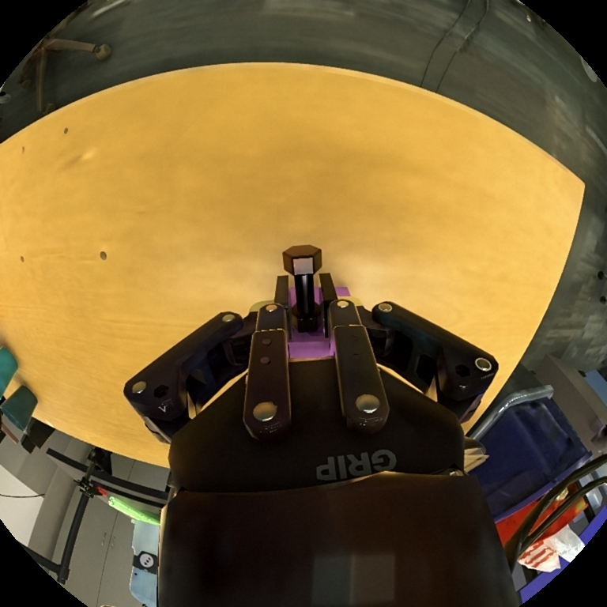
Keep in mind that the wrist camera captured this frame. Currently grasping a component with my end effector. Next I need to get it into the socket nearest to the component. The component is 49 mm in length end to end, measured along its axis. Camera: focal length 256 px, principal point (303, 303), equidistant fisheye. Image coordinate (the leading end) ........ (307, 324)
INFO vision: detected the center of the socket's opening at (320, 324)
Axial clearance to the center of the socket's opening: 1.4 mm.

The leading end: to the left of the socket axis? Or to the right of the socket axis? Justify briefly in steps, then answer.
Leading end at (307, 324), socket at (320, 324)
Gap along the axis ≈ 1.4 mm
Pushed straight in, it lands at (307, 326)
Its miss has a component of 13.1 px to the left
Scale that way ≈ 1.57 px/mm
Offset = 13.1 / 1.57 = 8.3 mm
Answer: left

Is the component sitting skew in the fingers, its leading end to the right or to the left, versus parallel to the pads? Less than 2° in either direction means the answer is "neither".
neither

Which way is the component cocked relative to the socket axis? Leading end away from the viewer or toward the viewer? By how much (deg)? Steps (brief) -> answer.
Leading end at (307, 324)
30 mm back along its center line: (304, 281)
If it were straight, that would be at (308, 281)
The difference has a component of 0.7 px toward the viewer
At about 0.74 px/mm, that's 0.7 / 0.74 = 0.9 mm
Its rear end leans asin(0.9 / 30) = 2° that way, so its leading end points away from the viewer
Answer: 2° away

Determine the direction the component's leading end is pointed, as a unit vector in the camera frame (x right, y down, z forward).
[0.06, 0.85, 0.52]

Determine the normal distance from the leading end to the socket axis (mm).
8.8
